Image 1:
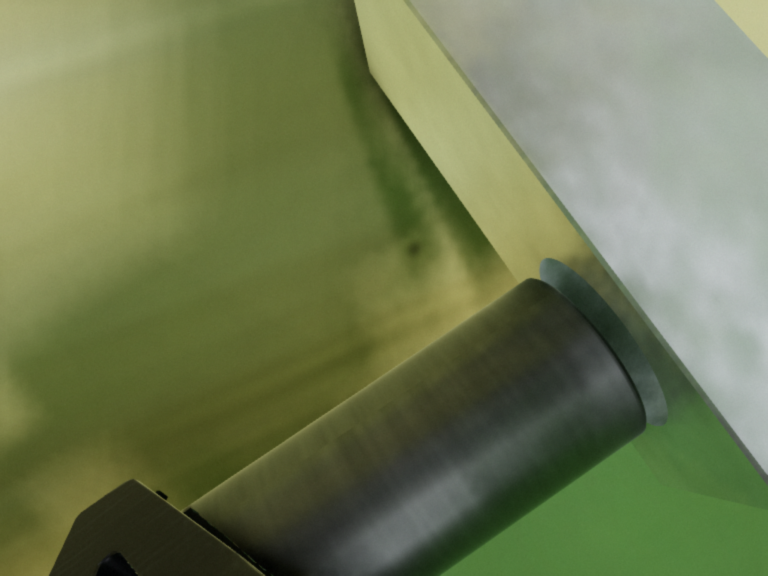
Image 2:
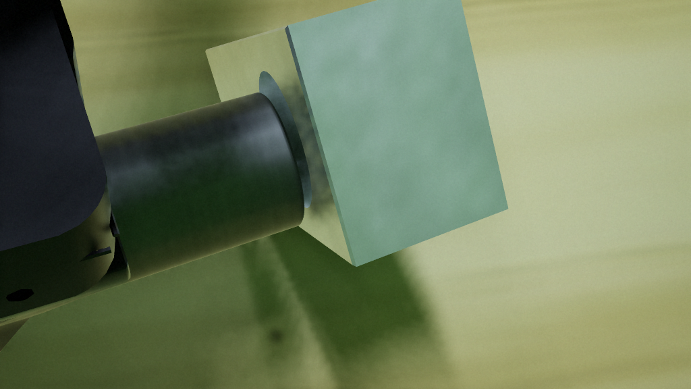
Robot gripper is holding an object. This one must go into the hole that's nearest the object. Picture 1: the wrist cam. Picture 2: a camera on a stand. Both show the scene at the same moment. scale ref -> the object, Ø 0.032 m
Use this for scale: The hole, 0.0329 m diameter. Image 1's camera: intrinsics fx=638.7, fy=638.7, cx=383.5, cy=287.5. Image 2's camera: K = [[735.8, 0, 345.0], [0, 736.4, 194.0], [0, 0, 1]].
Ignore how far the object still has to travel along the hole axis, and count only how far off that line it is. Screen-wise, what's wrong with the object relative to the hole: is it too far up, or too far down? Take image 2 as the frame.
It's too far down on the screen.

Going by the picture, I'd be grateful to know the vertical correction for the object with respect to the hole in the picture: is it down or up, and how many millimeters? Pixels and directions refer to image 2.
Up, 3.7 mm

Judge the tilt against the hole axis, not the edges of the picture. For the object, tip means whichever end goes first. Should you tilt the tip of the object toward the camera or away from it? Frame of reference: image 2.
toward

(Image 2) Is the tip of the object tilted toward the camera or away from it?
away
